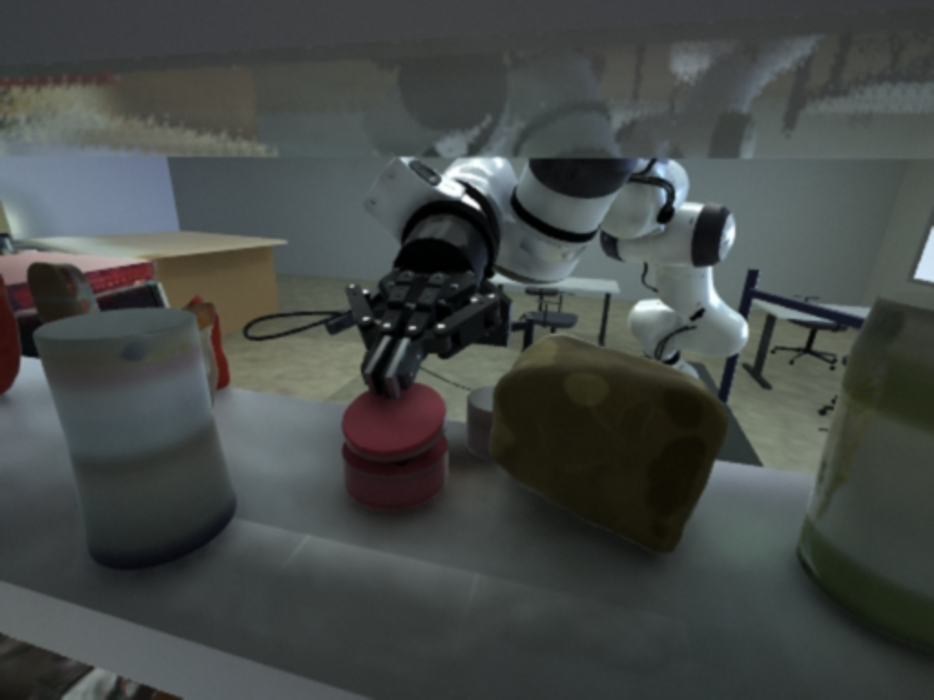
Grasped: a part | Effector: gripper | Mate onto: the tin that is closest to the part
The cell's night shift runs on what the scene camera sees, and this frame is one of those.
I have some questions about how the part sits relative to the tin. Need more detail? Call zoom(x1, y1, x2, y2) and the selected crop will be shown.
zoom(280, 340, 480, 540)
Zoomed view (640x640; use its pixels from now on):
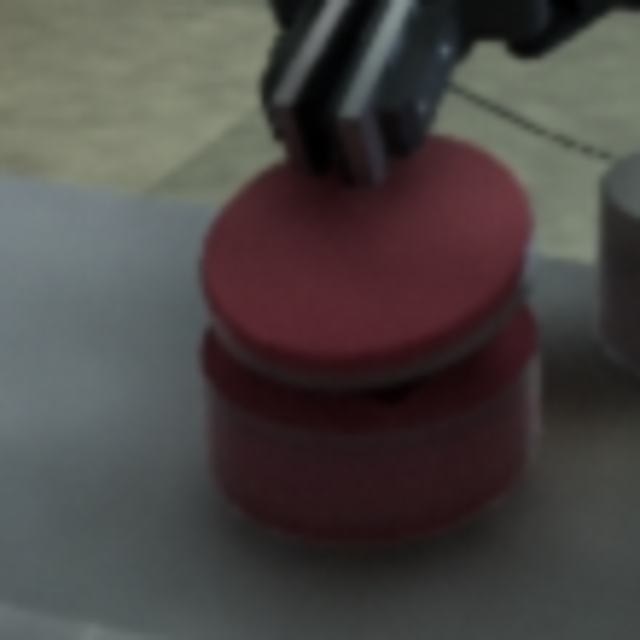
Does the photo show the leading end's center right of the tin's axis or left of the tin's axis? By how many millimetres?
right, 0.6 mm
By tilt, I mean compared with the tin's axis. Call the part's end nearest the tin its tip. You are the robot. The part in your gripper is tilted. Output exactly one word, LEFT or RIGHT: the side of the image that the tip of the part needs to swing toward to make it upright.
LEFT
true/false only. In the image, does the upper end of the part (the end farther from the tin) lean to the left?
true
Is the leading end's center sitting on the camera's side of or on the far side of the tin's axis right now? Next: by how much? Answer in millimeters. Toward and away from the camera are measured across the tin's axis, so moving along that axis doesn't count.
far side, 6.5 mm
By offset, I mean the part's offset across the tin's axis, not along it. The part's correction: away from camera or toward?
Toward the camera.
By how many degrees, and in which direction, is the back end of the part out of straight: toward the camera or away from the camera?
14.0°, toward the camera
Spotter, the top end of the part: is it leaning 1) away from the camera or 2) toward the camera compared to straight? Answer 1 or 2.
2
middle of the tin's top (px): (372,333)
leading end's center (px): (373,262)
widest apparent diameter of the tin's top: 339 px
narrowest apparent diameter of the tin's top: 178 px
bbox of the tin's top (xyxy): [199, 253, 538, 434]
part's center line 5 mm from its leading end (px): (370,243)
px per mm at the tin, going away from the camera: 2.7
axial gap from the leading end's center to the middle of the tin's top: 12.1 mm
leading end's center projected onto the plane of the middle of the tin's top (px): (375,316)
